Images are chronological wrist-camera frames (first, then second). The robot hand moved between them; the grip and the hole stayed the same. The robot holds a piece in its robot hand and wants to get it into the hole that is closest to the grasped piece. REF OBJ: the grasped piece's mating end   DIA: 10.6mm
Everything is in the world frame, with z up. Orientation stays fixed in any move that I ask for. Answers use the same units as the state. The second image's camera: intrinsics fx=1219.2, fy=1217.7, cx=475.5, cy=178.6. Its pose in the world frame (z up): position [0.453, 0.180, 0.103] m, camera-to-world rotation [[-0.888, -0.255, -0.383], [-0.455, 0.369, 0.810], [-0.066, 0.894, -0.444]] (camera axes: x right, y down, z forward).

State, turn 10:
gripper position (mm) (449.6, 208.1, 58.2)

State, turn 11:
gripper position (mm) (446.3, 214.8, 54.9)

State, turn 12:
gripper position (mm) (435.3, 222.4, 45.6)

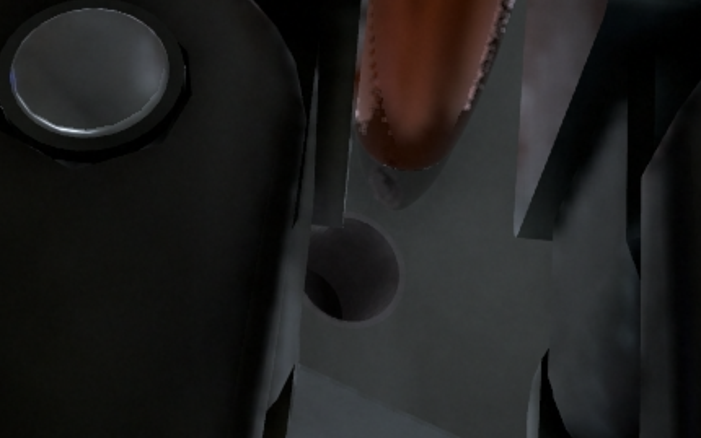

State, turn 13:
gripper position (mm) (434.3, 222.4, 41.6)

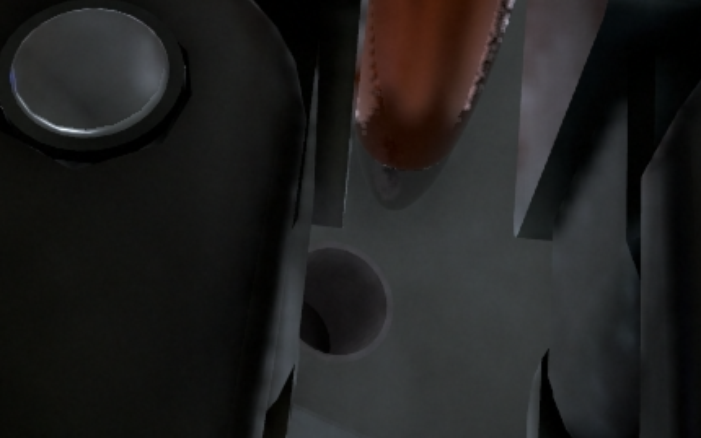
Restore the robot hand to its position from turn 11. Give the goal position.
(446.3, 214.8, 54.9)
